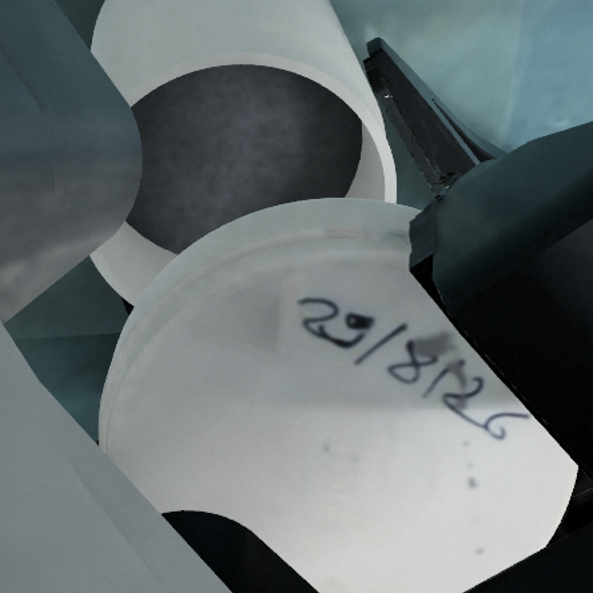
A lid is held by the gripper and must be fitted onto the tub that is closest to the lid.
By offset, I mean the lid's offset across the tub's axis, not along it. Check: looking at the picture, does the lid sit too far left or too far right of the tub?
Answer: Too far right
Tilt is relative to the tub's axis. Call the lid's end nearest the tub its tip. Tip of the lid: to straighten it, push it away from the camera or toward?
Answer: Toward
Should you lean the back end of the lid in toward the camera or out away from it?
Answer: away
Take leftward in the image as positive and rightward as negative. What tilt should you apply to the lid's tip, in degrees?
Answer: 4°
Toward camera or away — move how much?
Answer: 12 mm toward the camera.
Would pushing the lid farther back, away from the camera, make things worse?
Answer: Yes
